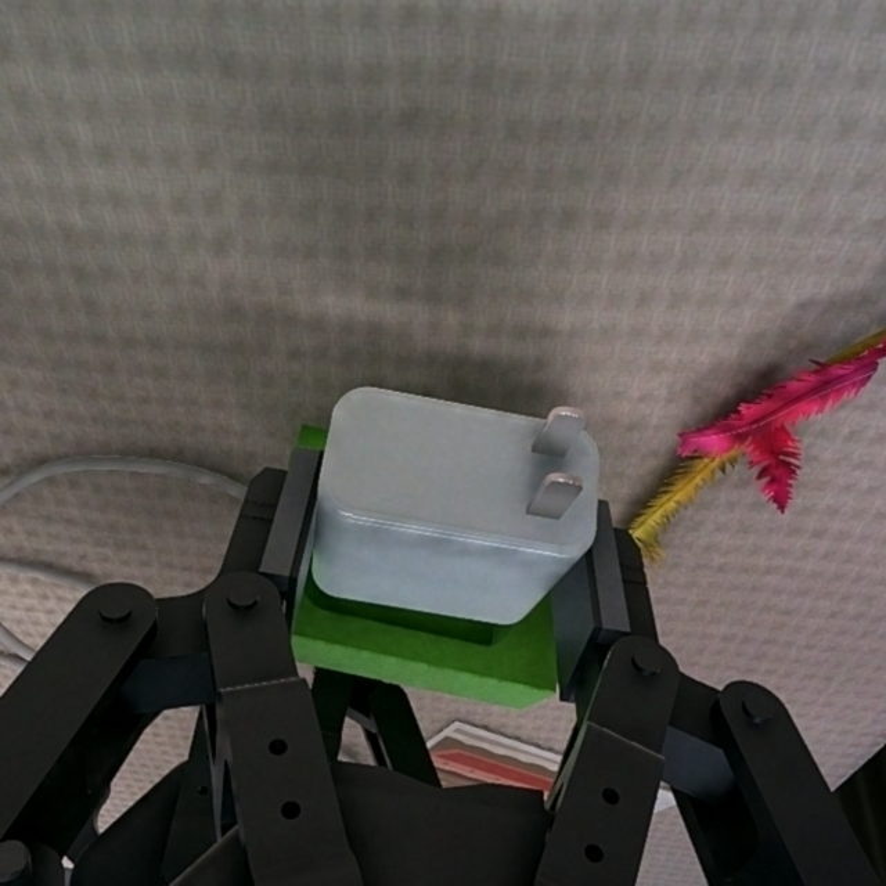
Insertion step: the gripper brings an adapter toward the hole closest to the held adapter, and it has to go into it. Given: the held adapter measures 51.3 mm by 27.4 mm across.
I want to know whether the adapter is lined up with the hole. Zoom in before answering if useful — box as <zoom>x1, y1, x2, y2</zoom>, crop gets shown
<zoom>150, 250, 600, 700</zoom>
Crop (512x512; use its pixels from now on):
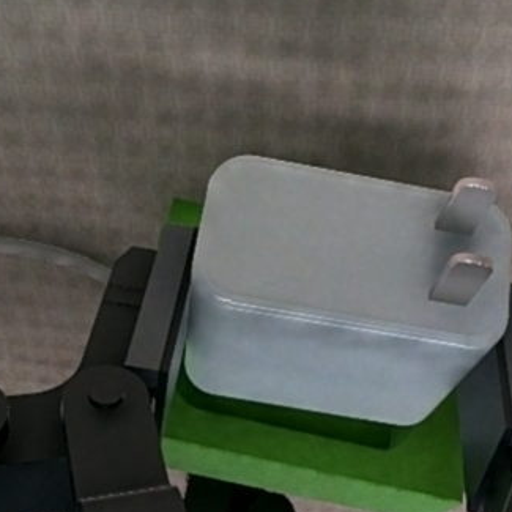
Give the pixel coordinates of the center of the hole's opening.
(302, 364)
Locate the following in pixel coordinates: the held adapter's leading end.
(314, 347)
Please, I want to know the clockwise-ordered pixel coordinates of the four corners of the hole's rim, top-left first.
(198, 275), (425, 330), (409, 456), (167, 402)
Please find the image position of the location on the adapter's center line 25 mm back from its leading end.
(333, 305)
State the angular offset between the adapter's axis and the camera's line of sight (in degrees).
19.9
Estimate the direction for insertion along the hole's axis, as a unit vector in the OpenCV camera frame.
[-0.22, 0.40, 0.89]
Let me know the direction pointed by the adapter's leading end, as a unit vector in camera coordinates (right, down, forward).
[-0.16, 0.43, 0.89]
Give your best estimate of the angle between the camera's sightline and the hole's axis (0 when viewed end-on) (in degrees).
19.4
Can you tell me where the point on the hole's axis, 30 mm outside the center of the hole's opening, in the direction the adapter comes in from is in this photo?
(333, 322)
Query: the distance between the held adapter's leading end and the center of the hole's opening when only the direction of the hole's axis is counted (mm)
13.3
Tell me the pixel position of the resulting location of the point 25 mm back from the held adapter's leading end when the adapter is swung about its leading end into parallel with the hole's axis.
(342, 308)
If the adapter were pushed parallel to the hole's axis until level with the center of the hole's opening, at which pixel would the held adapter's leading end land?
(302, 365)
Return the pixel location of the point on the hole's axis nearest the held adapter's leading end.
(315, 347)
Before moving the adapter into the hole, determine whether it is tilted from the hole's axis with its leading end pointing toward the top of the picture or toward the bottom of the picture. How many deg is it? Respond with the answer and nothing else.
1.3 deg down
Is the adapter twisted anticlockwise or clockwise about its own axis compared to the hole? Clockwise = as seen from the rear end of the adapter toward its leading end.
Anticlockwise
